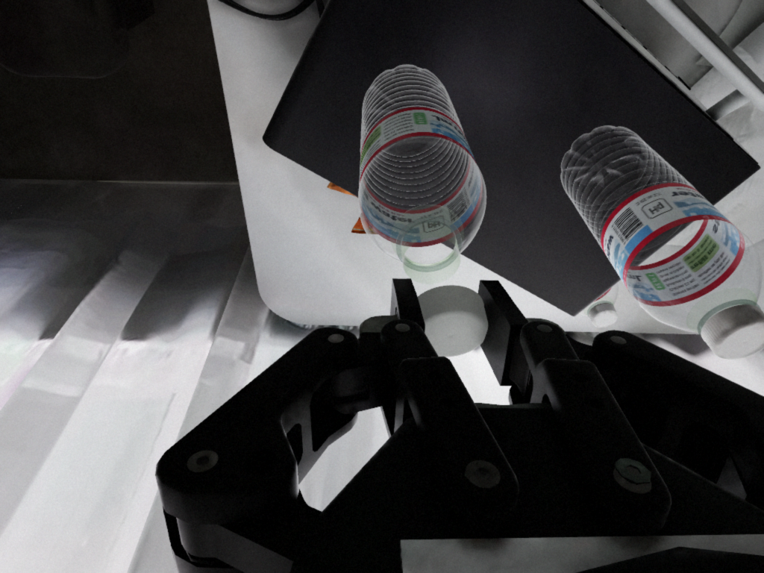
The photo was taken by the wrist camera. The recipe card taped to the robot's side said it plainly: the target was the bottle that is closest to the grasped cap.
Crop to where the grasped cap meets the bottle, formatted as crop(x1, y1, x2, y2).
crop(360, 190, 560, 390)
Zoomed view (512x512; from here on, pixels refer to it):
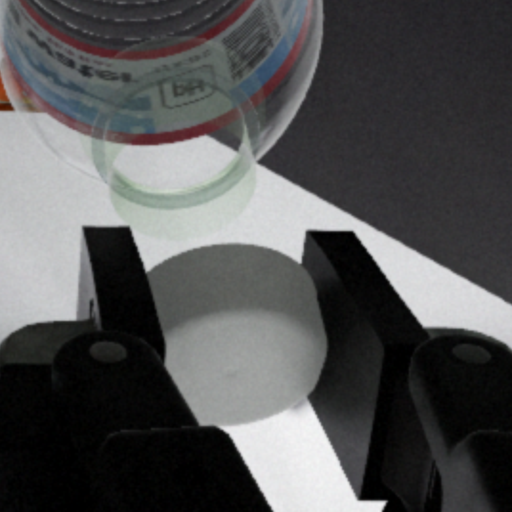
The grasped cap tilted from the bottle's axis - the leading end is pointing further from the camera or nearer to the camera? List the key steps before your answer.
If it were straight, the grasped cap would be seen about 44° from end-on
It's seen about 50° from end-on
Its back end leans 50 - 44 = 6° further from the camera, so its leading end points nearer to the camera
=> nearer
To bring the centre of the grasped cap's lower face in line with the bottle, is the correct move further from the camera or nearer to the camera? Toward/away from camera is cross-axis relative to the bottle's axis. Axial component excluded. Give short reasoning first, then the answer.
Leading end at [219, 310], bottle at [175, 144]
Gap along the axis ≈ 39.6 mm
Pushed straight on, it lands at [191, 150]
Its miss has a component of 8.9 px further from the camera
Scale that way ≈ 4.85 px/mm
Offset = 8.9 / 4.85 = 1.8 mm
=> nearer
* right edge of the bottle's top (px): [260, 129]
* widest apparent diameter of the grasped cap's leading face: 195 px
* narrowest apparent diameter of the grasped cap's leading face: 125 px
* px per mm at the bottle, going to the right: 6.0
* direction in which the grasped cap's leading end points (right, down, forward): [-0.04, -0.71, 0.70]
